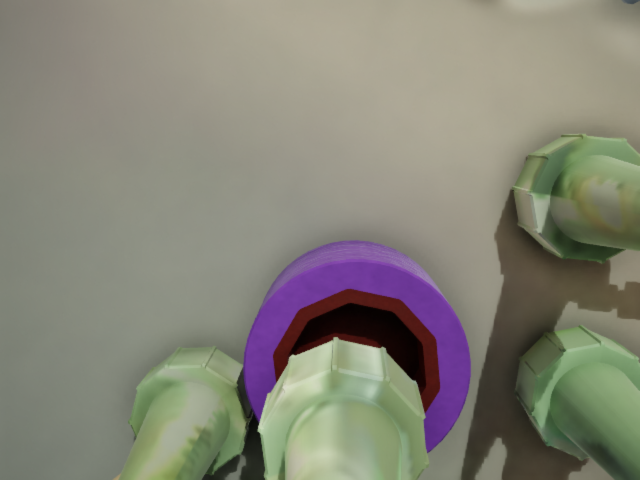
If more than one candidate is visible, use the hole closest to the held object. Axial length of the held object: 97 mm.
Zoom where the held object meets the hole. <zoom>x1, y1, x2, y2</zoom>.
<zoom>180, 150, 510, 480</zoom>
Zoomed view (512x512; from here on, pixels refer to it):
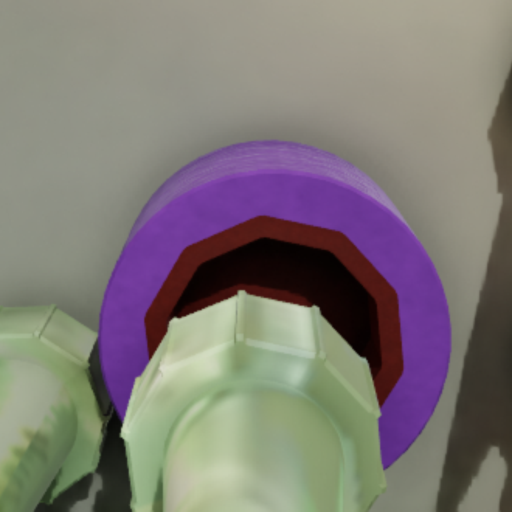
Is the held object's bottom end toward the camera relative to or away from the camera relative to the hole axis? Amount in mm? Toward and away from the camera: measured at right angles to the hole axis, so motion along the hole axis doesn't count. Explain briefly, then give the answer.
Leading end at [254, 403], hole at [274, 344]
Gap along the axis ≈ 18.6 mm
Pushed straight in, it lands at [252, 353]
Its miss has a component of 8.5 px away from the camera
Scale that way ≈ 6.32 px/mm
Offset = 8.5 / 6.32 = 1.3 mm
=> away, 1.3 mm
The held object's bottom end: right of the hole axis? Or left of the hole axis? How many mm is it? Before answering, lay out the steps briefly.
Leading end at [254, 403], hole at [274, 344]
Gap along the axis ≈ 18.6 mm
Pushed straight in, it lands at [252, 353]
Its miss has a component of 21.9 px left
Scale that way ≈ 6.61 px/mm
Offset = 21.9 / 6.61 = 3.3 mm
=> left, 3.3 mm
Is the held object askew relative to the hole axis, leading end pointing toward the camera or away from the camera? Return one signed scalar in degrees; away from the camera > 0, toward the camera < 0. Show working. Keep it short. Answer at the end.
Leading end at [254, 403]
20 mm back along its center line: [253, 483]
If it were straight, that would be at [256, 476]
The difference has a component of 7.7 px away from the camera
At about 8.23 px/mm, that's 7.7 / 8.23 = 0.9 mm
Its tail end leans asin(0.9 / 20) = 3° that way, so its leading end points toward the camera
=> -3
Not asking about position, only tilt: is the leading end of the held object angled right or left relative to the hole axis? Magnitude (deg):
right, 1°
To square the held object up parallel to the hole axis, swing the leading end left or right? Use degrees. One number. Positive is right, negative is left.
-1
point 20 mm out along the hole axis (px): [278, 397]
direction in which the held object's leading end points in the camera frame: [0.04, -0.20, 0.98]
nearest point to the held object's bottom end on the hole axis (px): [278, 393]
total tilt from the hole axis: 3°
